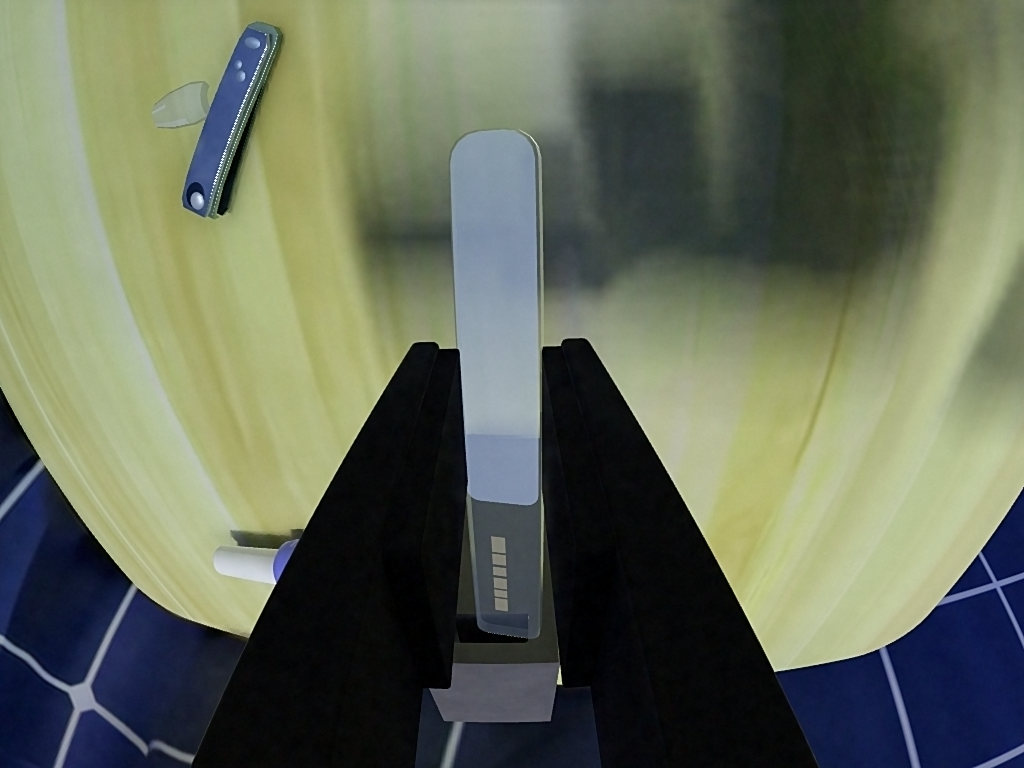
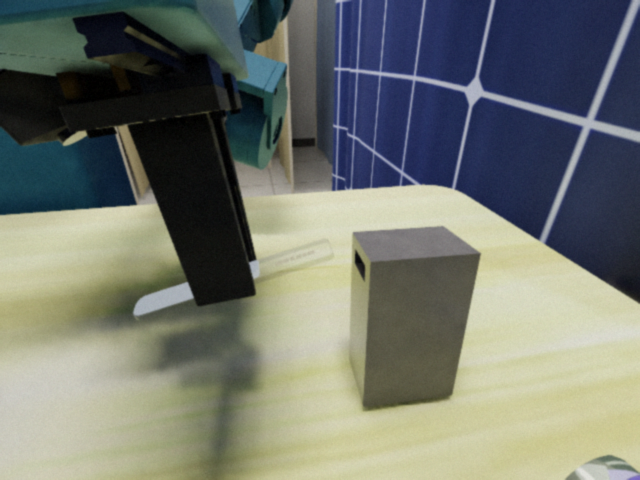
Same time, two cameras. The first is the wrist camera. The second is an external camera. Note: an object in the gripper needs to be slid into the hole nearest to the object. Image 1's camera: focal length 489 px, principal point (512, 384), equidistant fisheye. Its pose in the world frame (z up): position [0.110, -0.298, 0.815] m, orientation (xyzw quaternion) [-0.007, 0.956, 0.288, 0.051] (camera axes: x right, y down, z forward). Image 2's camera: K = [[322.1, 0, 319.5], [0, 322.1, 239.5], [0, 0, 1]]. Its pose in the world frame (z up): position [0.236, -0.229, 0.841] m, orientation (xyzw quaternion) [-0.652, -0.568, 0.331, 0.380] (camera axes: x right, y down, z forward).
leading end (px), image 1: (509, 631)
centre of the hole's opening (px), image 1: (490, 628)
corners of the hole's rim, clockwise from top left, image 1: (453, 613), (528, 613), (529, 642), (451, 642)
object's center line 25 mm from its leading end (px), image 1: (505, 534)
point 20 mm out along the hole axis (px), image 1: (485, 581)
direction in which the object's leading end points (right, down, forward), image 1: [0.02, 0.95, 0.32]
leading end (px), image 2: (331, 247)
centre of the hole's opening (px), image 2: (359, 264)
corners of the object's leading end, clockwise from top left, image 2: (327, 237), (333, 253), (334, 258), (328, 241)
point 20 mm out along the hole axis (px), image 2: (314, 268)
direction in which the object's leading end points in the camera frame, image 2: [0.95, -0.31, 0.02]
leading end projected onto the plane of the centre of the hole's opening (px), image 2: (357, 245)
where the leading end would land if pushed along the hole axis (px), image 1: (510, 655)
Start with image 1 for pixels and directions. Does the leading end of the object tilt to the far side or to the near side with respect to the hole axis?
near side
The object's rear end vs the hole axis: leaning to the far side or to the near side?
far side
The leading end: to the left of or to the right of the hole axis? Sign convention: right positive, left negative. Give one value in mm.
+4.0
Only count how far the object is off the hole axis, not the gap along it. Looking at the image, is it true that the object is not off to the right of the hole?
No
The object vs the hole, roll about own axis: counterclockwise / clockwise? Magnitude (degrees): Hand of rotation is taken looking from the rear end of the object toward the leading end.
12.8° clockwise
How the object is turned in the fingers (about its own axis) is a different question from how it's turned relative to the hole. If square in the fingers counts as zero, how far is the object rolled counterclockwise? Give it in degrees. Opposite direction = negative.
-13.5
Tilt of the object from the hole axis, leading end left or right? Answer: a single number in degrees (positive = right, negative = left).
-0.9
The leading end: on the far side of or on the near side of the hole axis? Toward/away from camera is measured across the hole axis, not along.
near side
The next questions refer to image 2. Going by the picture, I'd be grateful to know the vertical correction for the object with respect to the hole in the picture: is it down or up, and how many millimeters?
Down, 8.5 mm
